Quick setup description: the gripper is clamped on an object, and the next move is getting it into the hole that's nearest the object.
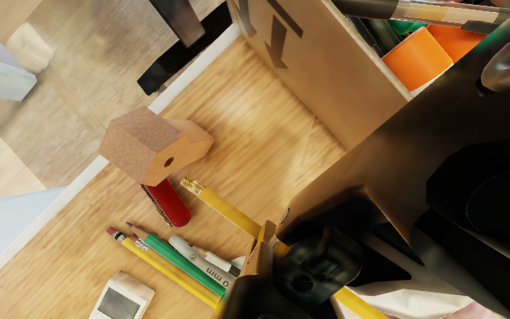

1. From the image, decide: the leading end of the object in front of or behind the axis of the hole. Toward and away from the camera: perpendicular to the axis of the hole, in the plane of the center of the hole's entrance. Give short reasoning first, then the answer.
Leading end at (185, 179), hole at (169, 162)
Gap along the axis ≈ 16.1 mm
Pushed straight in, it lands at (162, 163)
Its miss has a component of 3.9 px toward the viewer
Scale that way ≈ 0.62 px/mm
Offset = 3.9 / 0.62 = 6.3 mm
Answer: In front

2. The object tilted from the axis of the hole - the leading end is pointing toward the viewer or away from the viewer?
Away

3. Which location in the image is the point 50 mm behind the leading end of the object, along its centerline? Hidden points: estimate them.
(255, 230)

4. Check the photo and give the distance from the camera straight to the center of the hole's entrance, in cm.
12.8 cm

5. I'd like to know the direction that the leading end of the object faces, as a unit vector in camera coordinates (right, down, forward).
[-0.82, -0.55, 0.15]

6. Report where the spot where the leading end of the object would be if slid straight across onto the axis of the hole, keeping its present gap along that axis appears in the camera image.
(189, 177)
